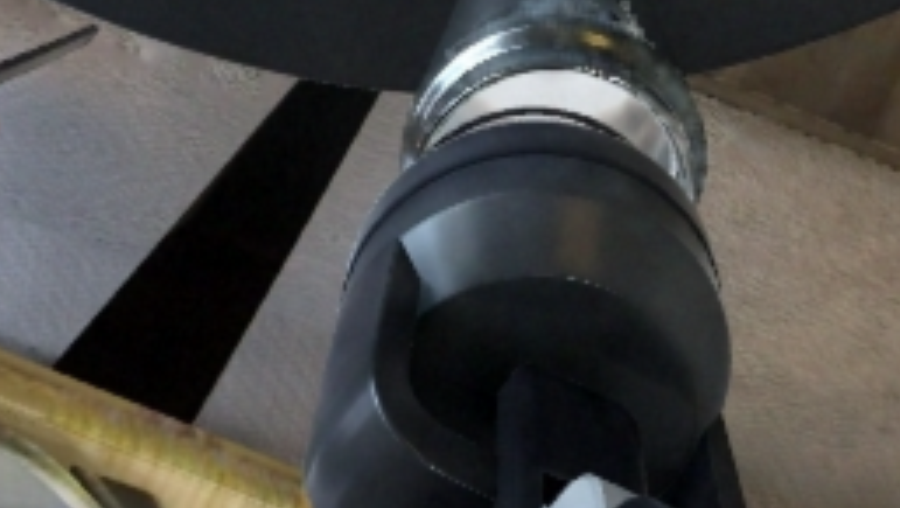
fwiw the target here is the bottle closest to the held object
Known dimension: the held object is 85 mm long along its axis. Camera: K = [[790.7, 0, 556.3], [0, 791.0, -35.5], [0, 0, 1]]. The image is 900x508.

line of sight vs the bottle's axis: 30°
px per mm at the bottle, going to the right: 3.9
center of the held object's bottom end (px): (531, 235)
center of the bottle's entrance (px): (554, 199)

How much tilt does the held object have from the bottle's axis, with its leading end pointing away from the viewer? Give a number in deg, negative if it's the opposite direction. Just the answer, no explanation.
0
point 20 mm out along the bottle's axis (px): (553, 244)

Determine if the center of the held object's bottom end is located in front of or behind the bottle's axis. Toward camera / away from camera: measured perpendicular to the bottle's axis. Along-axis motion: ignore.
behind

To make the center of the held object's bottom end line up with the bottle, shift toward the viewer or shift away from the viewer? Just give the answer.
toward

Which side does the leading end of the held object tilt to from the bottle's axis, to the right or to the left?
left

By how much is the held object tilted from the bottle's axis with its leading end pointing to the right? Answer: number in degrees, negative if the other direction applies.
-2
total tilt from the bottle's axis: 2°
